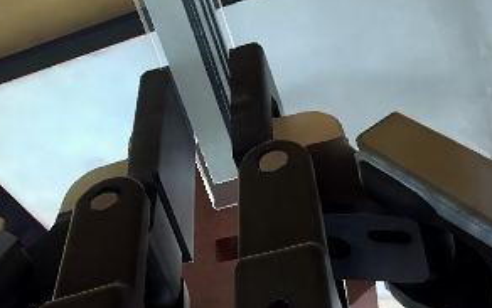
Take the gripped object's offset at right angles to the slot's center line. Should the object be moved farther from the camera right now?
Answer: No
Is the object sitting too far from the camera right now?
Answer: Yes
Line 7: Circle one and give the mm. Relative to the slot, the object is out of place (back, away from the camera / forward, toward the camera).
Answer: Back, away from the camera, 8.0 mm
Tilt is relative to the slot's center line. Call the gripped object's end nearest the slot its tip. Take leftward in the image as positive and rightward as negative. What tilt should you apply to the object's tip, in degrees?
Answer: 2°
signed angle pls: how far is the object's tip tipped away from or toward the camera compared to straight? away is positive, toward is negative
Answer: -16°
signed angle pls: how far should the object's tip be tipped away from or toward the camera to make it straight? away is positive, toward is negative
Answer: +16°
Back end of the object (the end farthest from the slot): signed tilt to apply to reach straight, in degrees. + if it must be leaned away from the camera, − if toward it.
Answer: -16°
